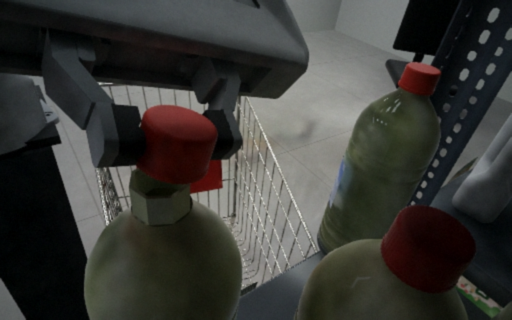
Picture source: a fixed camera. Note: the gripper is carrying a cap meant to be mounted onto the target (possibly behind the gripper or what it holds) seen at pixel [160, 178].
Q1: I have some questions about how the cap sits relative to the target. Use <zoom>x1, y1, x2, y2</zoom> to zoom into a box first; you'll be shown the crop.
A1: <zoom>100, 100, 230, 230</zoom>
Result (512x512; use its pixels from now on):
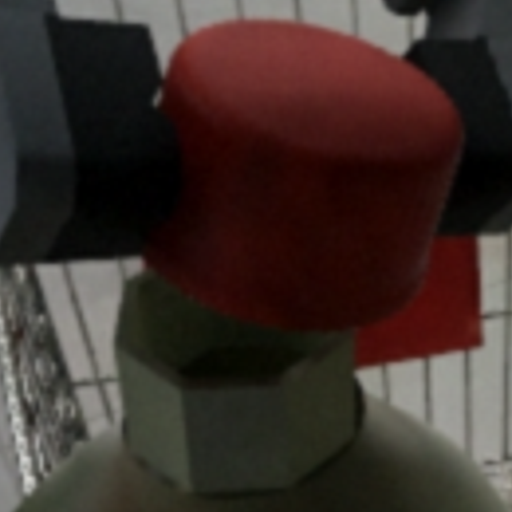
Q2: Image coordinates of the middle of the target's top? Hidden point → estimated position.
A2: (237, 308)
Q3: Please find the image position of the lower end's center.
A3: (281, 239)
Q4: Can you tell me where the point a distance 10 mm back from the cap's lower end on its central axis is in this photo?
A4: (303, 160)
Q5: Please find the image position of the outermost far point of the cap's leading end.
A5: (273, 161)
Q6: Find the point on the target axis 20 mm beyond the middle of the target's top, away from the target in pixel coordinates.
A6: (224, 148)
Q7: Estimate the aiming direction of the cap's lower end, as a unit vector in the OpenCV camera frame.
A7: [-0.36, 0.80, 0.48]
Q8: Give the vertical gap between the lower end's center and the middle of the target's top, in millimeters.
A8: 5.6
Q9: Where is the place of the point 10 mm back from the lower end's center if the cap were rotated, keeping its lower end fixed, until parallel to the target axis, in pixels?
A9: (277, 160)
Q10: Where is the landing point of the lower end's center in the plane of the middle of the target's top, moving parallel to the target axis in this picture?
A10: (283, 280)
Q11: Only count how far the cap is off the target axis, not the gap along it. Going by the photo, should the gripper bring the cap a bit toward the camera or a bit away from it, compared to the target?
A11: A bit toward the camera, 4.1 mm.
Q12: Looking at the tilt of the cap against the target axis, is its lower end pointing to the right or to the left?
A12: Left
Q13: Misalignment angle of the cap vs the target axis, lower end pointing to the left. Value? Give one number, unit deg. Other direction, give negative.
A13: 15
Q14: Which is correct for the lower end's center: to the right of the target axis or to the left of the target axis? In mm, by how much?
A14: 4.9 mm right
